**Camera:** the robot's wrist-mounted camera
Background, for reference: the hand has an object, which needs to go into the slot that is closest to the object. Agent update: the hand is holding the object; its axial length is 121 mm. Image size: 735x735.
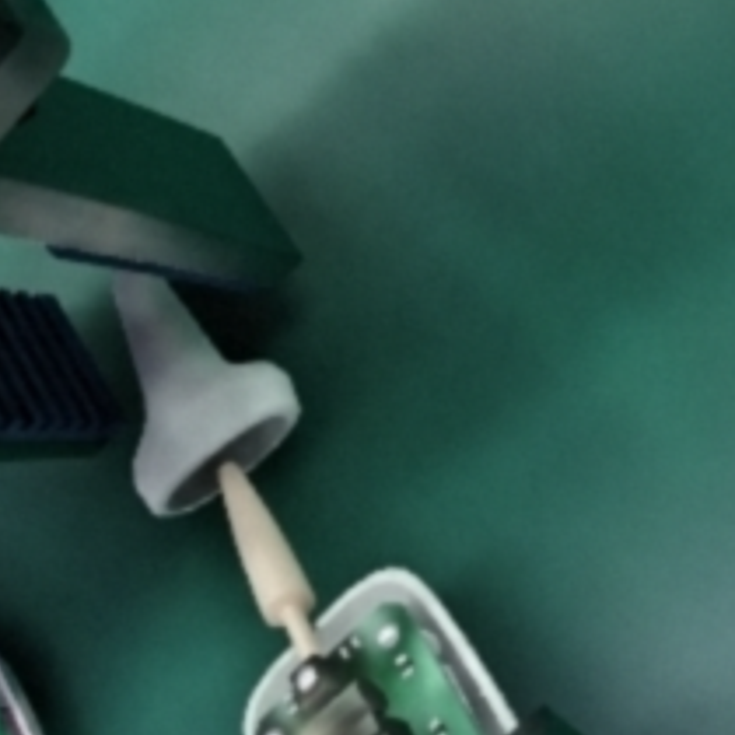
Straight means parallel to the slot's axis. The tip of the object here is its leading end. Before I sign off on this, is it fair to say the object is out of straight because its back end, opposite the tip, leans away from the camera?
No
